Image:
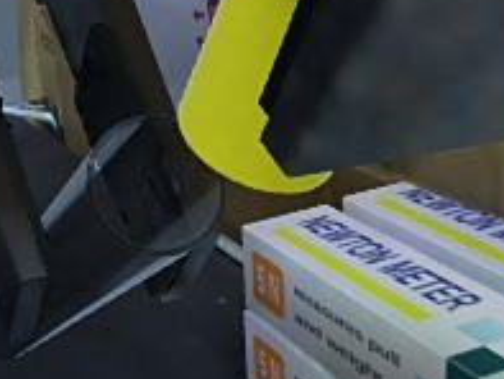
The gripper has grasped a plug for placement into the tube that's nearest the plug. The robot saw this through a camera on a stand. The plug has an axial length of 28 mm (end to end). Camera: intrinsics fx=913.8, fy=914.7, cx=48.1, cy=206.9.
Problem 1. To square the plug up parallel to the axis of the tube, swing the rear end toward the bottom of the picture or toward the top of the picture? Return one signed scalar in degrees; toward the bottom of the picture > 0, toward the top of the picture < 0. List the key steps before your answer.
Leading end at [255, 137]
10 mm back along its center line: [296, 54]
If it were straight, that would be at [300, 100]
The difference has a component of 52.7 px toward the top of the picture
At about 10.55 px/mm, that's 52.7 / 10.55 = 5.0 mm
Its rear end leans asin(5.0 / 10) = 30° that way, so its leading end points toward the bottom of the picture
=> 30

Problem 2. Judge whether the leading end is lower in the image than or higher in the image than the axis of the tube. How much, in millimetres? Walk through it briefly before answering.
Leading end at [255, 137], tube at [158, 183]
Gap along the axis ≈ 28.3 mm
Pushed straight in, it lands at [166, 208]
Its miss has a component of 24.6 px toward the bottom of the picture
Scale that way ≈ 7.59 px/mm
Offset = 24.6 / 7.59 = 3.2 mm
=> Lower, 3.2 mm

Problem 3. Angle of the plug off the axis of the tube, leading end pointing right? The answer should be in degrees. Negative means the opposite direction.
-3

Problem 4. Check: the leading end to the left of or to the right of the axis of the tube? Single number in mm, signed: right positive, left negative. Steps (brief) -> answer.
Leading end at [255, 137], tube at [158, 183]
Gap along the axis ≈ 28.3 mm
Pushed straight in, it lands at [166, 208]
Its miss has a component of 7.5 px right
Scale that way ≈ 7.55 px/mm
Offset = 7.5 / 7.55 = 1.0 mm
=> 1.0

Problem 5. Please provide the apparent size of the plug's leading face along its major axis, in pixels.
167 px

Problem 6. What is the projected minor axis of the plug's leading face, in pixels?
95 px

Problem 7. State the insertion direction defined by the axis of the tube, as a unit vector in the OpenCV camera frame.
[-0.18, 0.25, 0.95]

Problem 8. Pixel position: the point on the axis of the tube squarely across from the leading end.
[243, 105]

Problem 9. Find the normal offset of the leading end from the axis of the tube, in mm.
3.4 mm
